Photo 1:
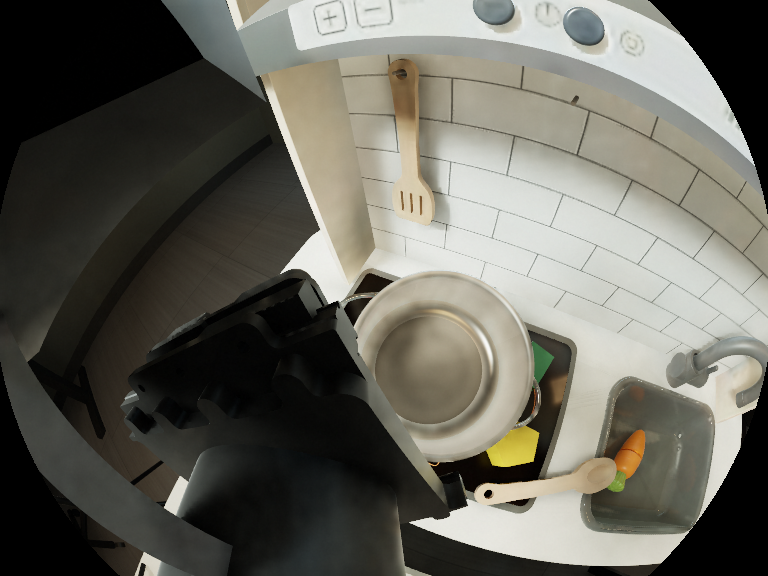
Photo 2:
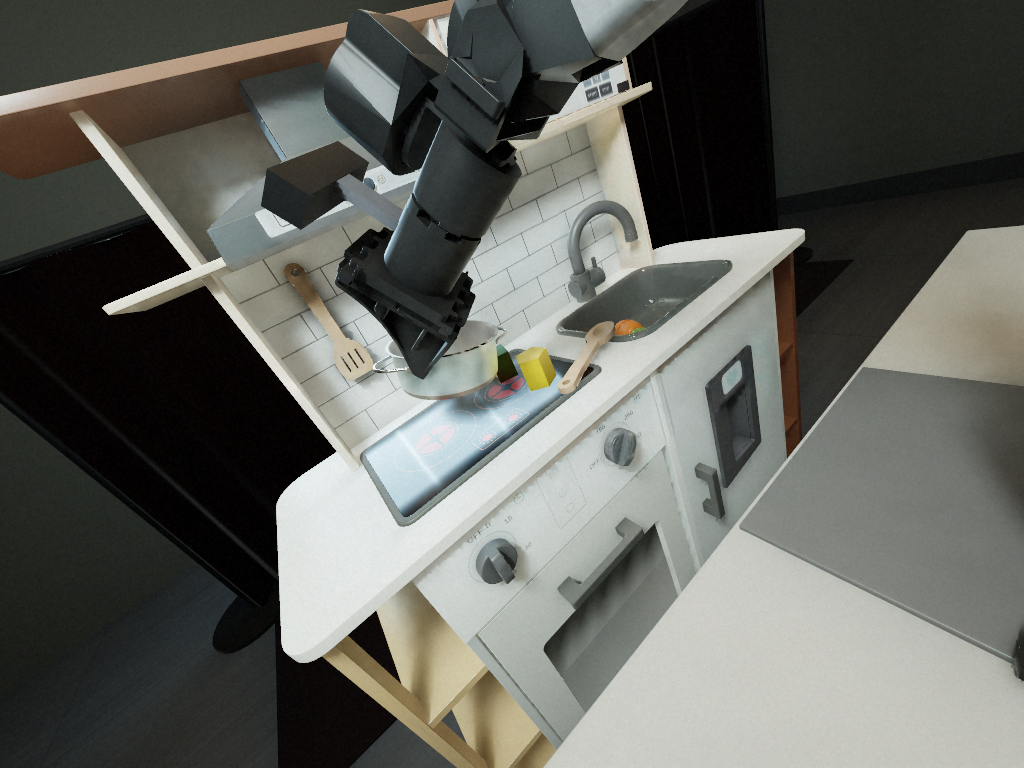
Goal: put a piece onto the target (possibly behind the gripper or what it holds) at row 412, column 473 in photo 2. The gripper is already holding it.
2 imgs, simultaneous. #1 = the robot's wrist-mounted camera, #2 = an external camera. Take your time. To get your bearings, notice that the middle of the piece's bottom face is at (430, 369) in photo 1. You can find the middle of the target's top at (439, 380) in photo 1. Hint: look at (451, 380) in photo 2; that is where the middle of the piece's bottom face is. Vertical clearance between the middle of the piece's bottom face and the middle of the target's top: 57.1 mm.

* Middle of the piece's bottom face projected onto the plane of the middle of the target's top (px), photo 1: (428, 386)

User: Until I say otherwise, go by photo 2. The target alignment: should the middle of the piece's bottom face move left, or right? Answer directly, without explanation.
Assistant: Right

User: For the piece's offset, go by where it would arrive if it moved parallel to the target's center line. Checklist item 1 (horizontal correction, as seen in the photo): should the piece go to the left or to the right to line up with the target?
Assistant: Right

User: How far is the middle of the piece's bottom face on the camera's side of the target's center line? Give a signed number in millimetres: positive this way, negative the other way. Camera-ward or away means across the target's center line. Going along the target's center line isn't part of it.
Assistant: 11.4
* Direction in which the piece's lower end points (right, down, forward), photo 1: [-0.04, 0.37, 0.93]
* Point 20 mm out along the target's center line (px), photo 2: (466, 400)
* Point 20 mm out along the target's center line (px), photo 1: (440, 374)
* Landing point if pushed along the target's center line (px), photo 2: (472, 418)
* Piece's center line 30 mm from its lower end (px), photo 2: (446, 356)
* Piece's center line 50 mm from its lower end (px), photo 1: (447, 362)

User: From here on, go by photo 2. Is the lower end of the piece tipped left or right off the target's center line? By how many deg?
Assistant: Left, 15 deg

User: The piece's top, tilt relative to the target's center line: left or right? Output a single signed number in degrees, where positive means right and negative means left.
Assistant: 15

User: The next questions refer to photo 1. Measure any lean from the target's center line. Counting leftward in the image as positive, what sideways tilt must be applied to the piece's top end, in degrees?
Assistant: 9°

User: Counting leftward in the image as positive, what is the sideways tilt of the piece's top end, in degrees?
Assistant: -9°

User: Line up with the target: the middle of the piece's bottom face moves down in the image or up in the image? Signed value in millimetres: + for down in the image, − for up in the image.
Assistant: -5.1

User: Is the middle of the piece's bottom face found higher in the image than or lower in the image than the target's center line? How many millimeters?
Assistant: Lower, 5.1 mm
